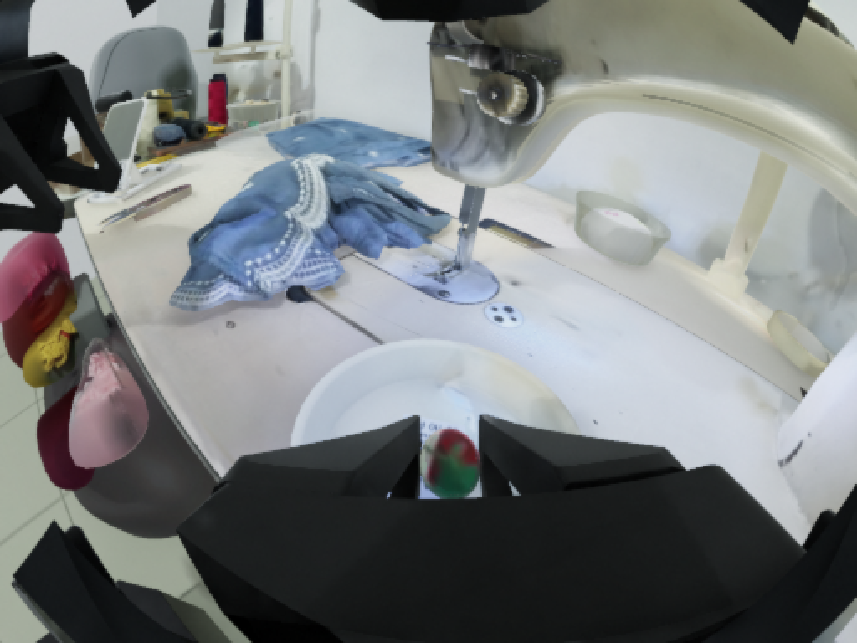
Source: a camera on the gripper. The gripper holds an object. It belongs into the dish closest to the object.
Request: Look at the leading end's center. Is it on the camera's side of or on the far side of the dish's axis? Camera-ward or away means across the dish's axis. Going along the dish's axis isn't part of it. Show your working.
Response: Leading end at (450, 467), dish at (449, 442)
Gap along the axis ≈ 3.2 mm
Pushed straight in, it lands at (448, 472)
Its miss has a component of 29.3 px towards the camera
Scale that way ≈ 2.43 px/mm
Offset = 29.3 / 2.43 = 12.1 mm
Answer: Camera's side

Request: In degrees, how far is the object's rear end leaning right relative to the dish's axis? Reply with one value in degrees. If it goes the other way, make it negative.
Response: -8

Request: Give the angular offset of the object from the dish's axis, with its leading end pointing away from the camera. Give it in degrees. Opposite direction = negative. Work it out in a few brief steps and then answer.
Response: Leading end at (450, 467)
10 mm back along its center line: (449, 456)
If it were straight, that would be at (456, 452)
The difference has a component of 5.1 px towards the camera
At about 2.73 px/mm, that's 5.1 / 2.73 = 1.9 mm
Its rear end leans asin(1.9 / 10) = 11° that way, so its leading end points away from the camera
Answer: 11
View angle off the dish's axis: 35°
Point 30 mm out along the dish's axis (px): (468, 386)
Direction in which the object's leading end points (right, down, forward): [0.05, 0.70, 0.72]
